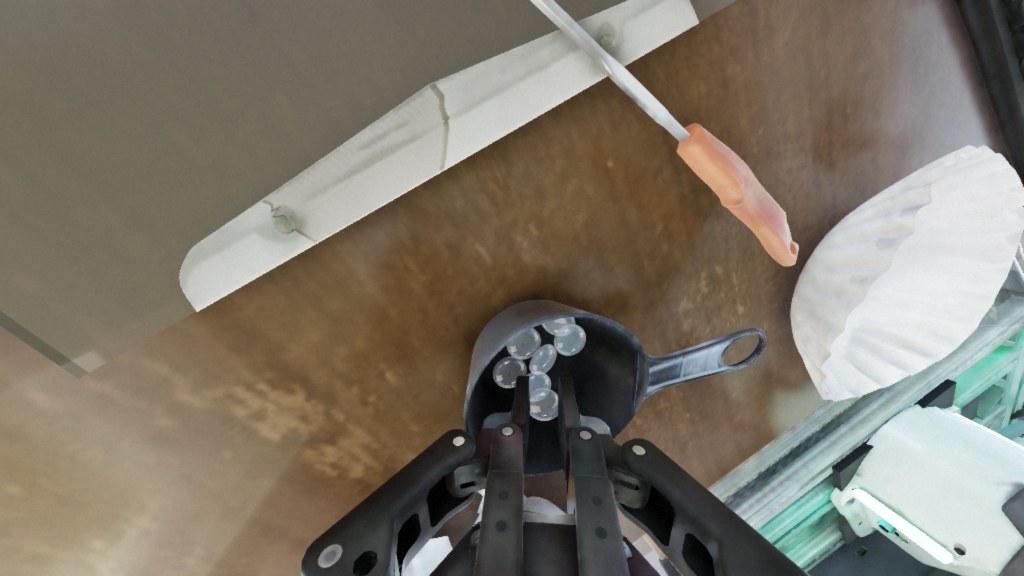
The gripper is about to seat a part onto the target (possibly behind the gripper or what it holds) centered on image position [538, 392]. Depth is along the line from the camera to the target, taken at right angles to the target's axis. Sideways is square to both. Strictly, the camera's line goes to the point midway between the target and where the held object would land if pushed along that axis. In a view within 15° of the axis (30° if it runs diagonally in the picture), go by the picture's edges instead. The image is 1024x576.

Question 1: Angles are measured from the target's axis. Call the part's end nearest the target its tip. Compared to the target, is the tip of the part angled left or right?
Right.

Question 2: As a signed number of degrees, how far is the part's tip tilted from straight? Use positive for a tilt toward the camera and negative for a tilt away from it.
-11°

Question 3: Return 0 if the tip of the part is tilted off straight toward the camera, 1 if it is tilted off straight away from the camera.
1

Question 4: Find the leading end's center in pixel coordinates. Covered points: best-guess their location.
x=543, y=400

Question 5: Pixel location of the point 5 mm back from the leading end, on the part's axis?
x=543, y=406

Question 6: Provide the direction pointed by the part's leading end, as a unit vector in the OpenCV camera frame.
[0.08, -0.33, 0.94]

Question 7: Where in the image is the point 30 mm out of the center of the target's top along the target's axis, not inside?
x=561, y=431

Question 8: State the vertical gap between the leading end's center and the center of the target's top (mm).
6.8 mm

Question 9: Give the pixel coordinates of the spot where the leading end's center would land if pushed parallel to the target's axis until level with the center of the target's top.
x=538, y=392
